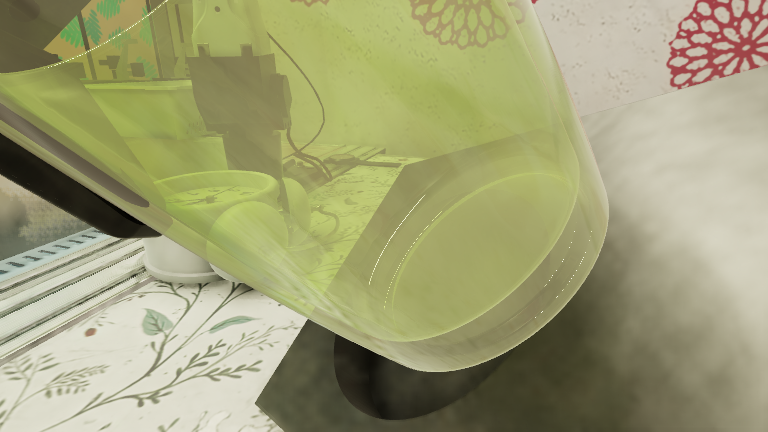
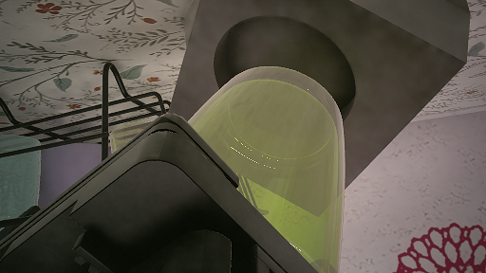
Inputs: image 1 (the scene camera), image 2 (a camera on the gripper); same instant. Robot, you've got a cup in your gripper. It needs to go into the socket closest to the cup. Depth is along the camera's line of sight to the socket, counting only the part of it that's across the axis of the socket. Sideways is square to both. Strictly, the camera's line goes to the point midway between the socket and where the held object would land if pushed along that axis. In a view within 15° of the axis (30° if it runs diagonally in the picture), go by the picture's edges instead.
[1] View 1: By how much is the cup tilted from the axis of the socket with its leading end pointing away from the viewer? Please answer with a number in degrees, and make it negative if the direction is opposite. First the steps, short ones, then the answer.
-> If it were straight, the cup would be seen about 52° from end-on
It's seen about 57° from end-on
Its back end leans 57 - 52 = 5° away from the viewer, so its leading end points toward the viewer
=> -5
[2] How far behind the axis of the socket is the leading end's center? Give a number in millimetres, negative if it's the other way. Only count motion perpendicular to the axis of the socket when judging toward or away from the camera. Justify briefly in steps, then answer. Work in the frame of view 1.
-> View 1: leading end at [477, 255], socket at [425, 286]
View 2: leading end at [279, 118], socket at [281, 83]
Let g be the gap along the axis, d the offset away from view 1's camera, and s the offset downward in view 1
s ≈ -14.8 mm
In view 1 it looks -4.3 mm out along the axis: 0.81 g + 0.58 d + 0.05 s = -4.3
In view 2 it looks 15.4 mm out along the axis: 0.65 g - 0.67 d - 0.36 s = 15.4
Solving: g = 3.8 mm, d = -11.4 mm
=> -11.4
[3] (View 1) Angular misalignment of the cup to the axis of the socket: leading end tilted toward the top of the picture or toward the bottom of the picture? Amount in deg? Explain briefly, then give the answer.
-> Leading end at [477, 255]
50 mm back along its center line: [328, 95]
If it were straight, that would be at [328, 97]
The difference has a component of 3.9 px toward the top of the picture
At about 5.24 px/mm, that's 3.9 / 5.24 = 0.7 mm
Its back end leans asin(0.7 / 50) = 1° that way, so its leading end points toward the bottom of the picture
=> Down, 1°
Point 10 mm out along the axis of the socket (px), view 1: [402, 265]
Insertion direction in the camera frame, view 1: [0.66, 0.63, 0.42]
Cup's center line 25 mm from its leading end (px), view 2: [265, 152]
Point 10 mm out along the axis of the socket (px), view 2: [274, 95]
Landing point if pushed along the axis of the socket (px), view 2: [281, 113]
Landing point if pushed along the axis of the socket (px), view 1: [486, 264]
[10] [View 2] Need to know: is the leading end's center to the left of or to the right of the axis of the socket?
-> Right
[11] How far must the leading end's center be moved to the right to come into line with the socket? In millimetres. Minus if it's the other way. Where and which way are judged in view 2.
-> -7.2
